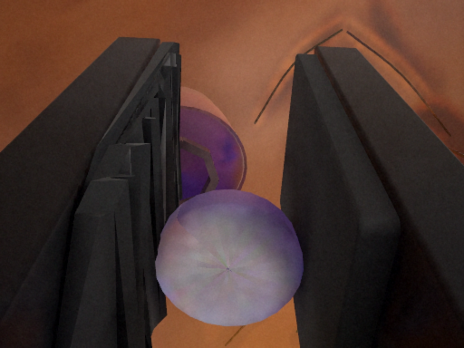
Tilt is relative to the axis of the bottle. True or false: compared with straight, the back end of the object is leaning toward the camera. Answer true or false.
true

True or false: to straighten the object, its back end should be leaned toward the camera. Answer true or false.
false

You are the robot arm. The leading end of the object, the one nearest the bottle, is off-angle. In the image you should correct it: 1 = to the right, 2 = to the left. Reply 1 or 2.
2

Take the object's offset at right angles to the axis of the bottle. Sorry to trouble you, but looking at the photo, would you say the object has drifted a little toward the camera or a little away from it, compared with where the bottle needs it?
away

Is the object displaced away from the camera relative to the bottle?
Yes

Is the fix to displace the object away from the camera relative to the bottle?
No

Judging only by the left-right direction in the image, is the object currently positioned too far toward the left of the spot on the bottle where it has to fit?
No
